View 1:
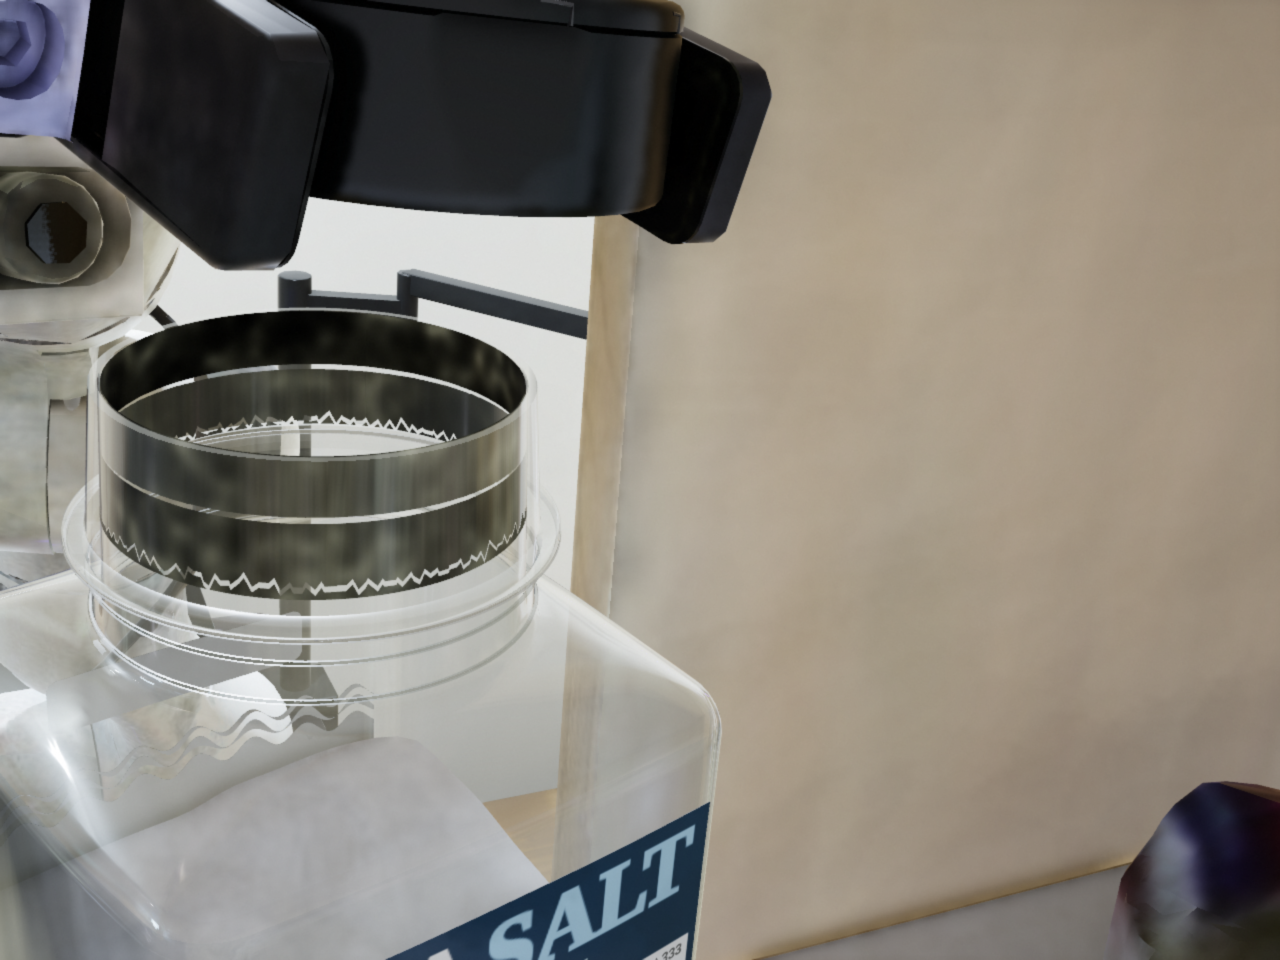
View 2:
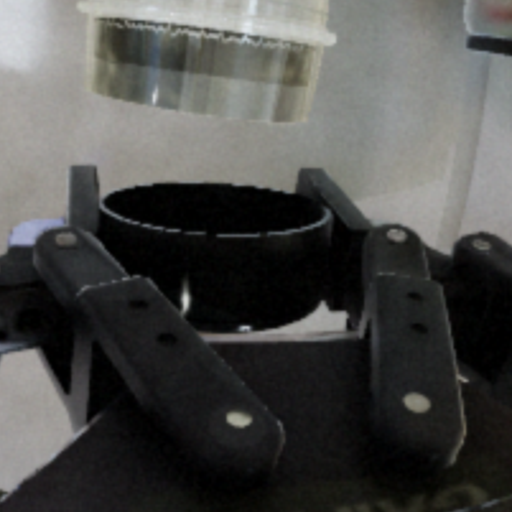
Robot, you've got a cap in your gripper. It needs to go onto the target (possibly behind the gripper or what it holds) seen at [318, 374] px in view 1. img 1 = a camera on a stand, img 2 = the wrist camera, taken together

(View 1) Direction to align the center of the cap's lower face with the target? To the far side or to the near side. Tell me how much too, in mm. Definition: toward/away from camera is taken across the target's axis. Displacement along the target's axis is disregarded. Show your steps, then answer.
View 1: leading end at [408, 170], target at [318, 374]
View 2: leading end at [214, 204], target at [196, 103]
Let g be the gap along the axis, d the offset away from view 1's camera, and s the offset to the right in view 1
s ≈ 9.4 mm
In view 1 it looks 21.9 mm out along the axis: 0.94 g + 0.35 d - 0.01 s = 21.9
In view 2 it looks 7.7 mm across the axis (right is positive): 0.74 d + 0.67 s = 7.7
Solving: g = 22.7 mm, d = 1.9 mm
Final answer: 1.9 mm to the near side

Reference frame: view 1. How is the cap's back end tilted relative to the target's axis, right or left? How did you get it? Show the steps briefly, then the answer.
Leading end at [408, 170]
10 mm back along its center line: [415, 74]
If it were straight, that would be at [410, 75]
The difference has a component of 5.3 px right
At about 9.67 px/mm, that's 5.3 / 9.67 = 0.5 mm
Its back end leans asin(0.5 / 10) = 3° that way, so its leading end points left
Final answer: Right

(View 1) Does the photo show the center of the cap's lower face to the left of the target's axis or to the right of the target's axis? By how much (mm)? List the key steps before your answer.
Leading end at [408, 170], target at [318, 374]
Gap along the axis ≈ 22.8 mm
Pushed straight on, it lands at [404, 370]
Its miss has a component of 86.0 px right
Scale that way ≈ 9.1 px/mm
Offset = 86.0 / 9.1 = 9.5 mm
Final answer: 9.5 mm right

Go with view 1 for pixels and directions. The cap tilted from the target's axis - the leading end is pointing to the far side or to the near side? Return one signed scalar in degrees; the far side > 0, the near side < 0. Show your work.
If it were straight, the cap would be seen about 77° from end-on
It's seen about 83° from end-on
Its back end leans 83 - 77 = 6° to the far side, so its leading end points to the near side
Final answer: -6

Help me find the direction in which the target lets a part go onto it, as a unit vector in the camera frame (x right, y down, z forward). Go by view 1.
[-0.08, 0.91, 0.40]

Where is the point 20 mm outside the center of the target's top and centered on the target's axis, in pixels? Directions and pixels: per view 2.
[182, 193]

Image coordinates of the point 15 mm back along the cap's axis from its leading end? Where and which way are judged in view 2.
[210, 266]

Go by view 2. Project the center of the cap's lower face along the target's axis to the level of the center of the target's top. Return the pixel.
[230, 105]

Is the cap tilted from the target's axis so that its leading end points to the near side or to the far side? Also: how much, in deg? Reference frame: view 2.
1° to the far side

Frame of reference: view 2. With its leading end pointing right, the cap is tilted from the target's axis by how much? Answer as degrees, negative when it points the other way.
-6

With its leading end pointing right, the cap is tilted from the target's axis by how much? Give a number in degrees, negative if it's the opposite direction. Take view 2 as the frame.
-6
